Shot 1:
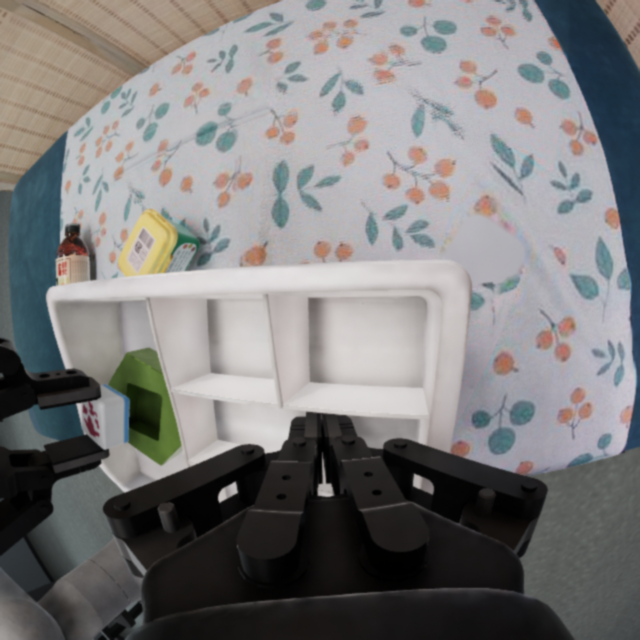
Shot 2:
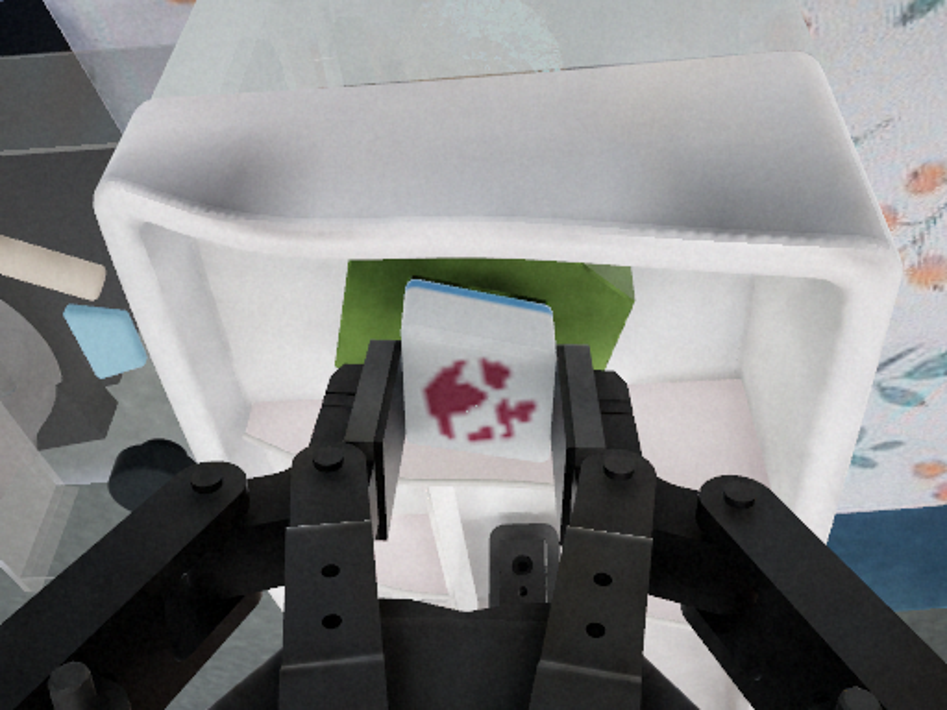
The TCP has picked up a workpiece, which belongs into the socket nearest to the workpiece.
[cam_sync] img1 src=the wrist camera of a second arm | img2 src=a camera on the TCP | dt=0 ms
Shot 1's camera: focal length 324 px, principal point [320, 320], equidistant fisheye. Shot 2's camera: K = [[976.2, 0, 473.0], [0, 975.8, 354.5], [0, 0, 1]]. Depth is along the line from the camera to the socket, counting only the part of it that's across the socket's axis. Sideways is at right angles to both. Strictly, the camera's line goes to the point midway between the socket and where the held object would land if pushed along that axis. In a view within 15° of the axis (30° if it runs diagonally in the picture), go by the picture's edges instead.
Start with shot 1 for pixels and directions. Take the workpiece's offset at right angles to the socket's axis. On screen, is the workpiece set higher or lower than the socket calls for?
higher
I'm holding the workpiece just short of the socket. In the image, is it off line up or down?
up
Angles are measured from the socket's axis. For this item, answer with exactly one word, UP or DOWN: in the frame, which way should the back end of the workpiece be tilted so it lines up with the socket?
DOWN
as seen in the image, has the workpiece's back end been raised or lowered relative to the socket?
it's been raised.
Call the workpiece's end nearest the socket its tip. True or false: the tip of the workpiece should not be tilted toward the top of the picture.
False
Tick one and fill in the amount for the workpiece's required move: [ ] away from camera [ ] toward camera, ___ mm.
Toward camera, 8 mm
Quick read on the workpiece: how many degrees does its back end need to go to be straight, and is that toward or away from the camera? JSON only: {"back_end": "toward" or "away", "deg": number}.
{"back_end": "toward", "deg": 7.0}
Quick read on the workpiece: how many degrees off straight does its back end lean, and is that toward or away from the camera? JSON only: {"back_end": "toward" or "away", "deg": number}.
{"back_end": "away", "deg": 7.0}
